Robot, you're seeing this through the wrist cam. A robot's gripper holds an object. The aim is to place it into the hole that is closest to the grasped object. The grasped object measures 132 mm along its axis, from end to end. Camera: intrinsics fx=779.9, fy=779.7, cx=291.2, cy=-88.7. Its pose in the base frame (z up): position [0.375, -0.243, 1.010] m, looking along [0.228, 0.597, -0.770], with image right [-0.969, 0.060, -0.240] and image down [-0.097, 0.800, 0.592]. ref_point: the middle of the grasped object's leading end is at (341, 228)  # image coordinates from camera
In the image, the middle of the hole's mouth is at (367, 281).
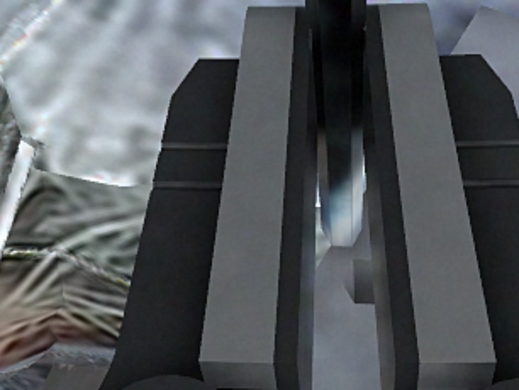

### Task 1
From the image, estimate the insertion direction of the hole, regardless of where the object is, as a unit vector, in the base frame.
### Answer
[0.00, 1.00, 0.00]

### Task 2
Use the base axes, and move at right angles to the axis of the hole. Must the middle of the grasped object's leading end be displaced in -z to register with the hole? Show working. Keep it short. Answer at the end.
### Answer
Move right ≈ 3.5 mm, along [-0.98, 0.00, -0.20]
Move away from the camera ≈ -7.3 mm, along [0.20, 0.00, -0.98]
z: 3.5 × -0.2 + -7.3 × -0.98 = 6.5 mm
So: no

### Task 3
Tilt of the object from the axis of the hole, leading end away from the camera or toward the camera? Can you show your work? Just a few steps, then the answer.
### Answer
If it were straight, the object would be seen about 31° from end-on
It's seen about 21° from end-on
Its back end leans 31 - 21 = 10° toward the camera, so its leading end points away from the camera
So: away

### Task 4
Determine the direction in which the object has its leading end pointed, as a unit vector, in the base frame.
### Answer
[0.04, 0.99, -0.17]

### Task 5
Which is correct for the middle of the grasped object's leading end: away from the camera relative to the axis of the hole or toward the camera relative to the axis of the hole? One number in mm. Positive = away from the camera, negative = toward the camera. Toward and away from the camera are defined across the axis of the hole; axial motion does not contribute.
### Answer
7.3

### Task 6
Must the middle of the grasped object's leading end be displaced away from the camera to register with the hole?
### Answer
no

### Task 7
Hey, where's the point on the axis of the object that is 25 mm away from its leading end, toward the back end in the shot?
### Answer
(339, 150)

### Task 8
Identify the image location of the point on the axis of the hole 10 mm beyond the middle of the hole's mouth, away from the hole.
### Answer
(366, 243)

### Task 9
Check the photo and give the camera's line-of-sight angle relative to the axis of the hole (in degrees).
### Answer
28

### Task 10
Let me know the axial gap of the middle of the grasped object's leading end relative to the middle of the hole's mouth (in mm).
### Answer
1.4

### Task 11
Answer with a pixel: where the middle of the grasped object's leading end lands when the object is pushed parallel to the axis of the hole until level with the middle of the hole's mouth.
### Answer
(341, 233)
